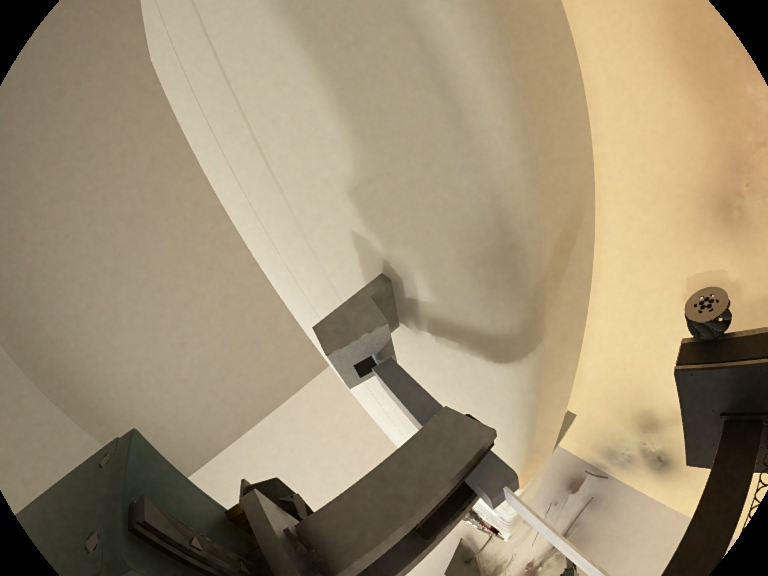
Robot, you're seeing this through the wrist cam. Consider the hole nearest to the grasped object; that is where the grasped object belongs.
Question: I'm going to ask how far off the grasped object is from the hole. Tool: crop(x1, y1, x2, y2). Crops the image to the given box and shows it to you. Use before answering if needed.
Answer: crop(320, 320, 450, 450)
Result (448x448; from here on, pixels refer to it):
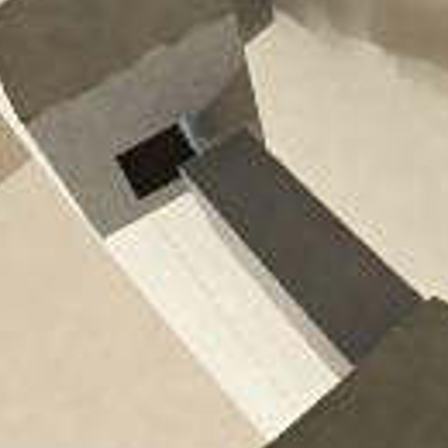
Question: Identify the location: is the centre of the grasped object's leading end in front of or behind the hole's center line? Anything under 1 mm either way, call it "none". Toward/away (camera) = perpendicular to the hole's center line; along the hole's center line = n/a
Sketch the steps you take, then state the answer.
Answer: Leading end at (222, 174), hole at (161, 161)
Gap along the axis ≈ 5.3 mm
Pushed straight in, it lands at (206, 149)
Its miss has a component of 13.4 px away from the viewer
Scale that way ≈ 2.64 px/mm
Offset = 13.4 / 2.64 = 5.1 mm
Answer: Behind
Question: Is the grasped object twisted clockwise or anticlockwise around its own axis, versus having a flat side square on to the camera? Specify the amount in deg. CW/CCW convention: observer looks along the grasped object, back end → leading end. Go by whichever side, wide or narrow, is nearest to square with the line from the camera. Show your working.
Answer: Across its leading end, its midline runs from (191, 194) to (252, 154)
Square to the camera, that would run from (194, 198) to (249, 150)
So it's rolled about 11° clockwise
Answer: Clockwise, 11°
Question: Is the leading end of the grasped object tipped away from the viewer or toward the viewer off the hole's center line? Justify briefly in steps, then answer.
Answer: If it were straight, the grasped object would be seen about 66° from end-on
It's seen about 38° from end-on
Its back end leans 66 - 38 = 28° toward the viewer, so its leading end points away from the viewer
Answer: Away
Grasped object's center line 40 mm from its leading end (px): (346, 308)
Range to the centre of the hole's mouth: 16.8 cm
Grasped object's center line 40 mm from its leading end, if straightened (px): (354, 376)
